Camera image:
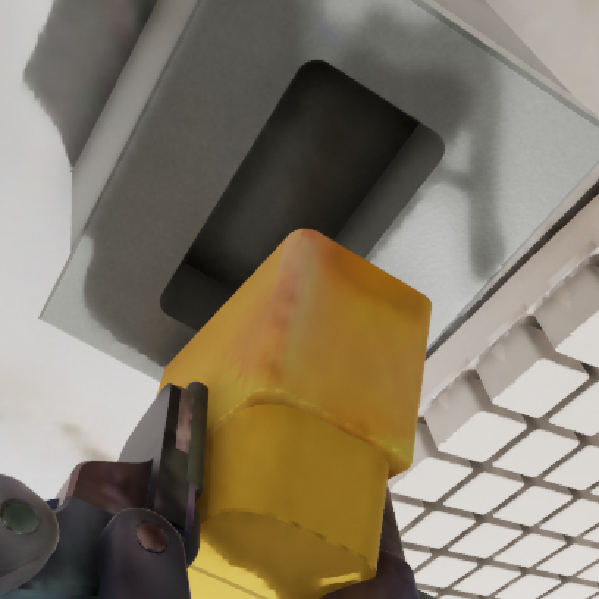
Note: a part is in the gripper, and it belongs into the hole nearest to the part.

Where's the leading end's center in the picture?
(282, 342)
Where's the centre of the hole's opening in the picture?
(290, 232)
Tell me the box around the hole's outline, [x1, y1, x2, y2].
[153, 51, 453, 373]
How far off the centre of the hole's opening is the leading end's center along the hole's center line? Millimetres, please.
12.7 mm
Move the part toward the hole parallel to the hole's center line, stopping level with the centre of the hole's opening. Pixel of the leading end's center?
(283, 314)
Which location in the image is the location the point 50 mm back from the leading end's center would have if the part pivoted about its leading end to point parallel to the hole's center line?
(275, 495)
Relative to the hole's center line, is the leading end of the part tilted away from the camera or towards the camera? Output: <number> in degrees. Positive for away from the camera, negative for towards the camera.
-19.9
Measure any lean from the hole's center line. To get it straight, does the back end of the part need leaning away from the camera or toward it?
Toward the camera
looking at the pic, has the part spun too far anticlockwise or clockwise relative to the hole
clockwise
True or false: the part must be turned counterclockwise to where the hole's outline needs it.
True
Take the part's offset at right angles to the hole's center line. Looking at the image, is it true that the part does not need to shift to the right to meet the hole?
No
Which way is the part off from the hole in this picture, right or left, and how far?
Left, 0.8 mm
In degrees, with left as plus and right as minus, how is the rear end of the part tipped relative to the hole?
+8.6°
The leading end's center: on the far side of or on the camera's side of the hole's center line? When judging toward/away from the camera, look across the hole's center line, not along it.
Far side
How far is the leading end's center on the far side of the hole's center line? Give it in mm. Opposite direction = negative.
20.5
